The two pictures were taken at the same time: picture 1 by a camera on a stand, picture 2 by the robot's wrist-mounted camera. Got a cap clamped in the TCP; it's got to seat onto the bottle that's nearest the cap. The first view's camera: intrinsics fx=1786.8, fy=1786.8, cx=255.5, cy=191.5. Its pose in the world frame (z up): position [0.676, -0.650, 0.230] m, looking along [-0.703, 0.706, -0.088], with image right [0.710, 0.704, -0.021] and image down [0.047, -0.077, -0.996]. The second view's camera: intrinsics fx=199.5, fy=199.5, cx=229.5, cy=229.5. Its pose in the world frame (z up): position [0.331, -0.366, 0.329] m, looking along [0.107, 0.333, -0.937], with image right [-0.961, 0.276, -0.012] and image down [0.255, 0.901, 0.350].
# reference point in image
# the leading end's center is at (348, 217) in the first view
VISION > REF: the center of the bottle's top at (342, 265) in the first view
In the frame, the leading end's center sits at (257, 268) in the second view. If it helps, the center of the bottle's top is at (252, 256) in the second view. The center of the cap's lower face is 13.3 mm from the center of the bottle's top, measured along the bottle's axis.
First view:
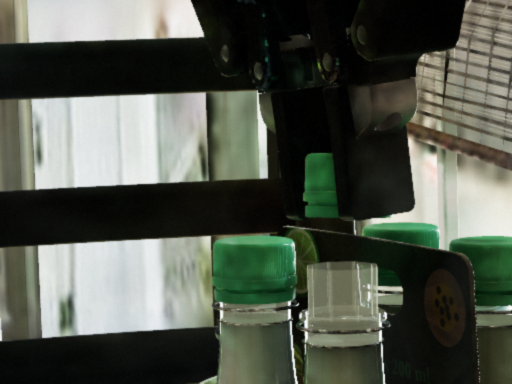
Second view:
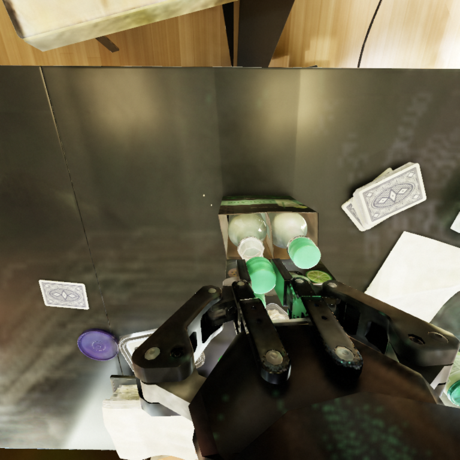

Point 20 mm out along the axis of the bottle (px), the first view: (340, 195)
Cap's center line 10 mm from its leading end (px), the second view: (259, 275)
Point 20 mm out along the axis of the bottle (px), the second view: (254, 268)
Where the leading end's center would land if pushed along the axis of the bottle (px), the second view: (255, 261)
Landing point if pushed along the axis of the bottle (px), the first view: (349, 263)

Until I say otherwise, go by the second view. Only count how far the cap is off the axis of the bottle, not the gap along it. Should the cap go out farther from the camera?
No

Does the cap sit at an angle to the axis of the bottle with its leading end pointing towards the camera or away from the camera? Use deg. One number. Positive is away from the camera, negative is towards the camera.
-5

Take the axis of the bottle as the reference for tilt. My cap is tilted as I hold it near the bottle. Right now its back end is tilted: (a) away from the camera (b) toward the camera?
a

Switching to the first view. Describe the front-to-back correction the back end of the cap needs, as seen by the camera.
Leaning toward the camera

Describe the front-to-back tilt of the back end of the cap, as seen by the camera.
Leaning away from the camera
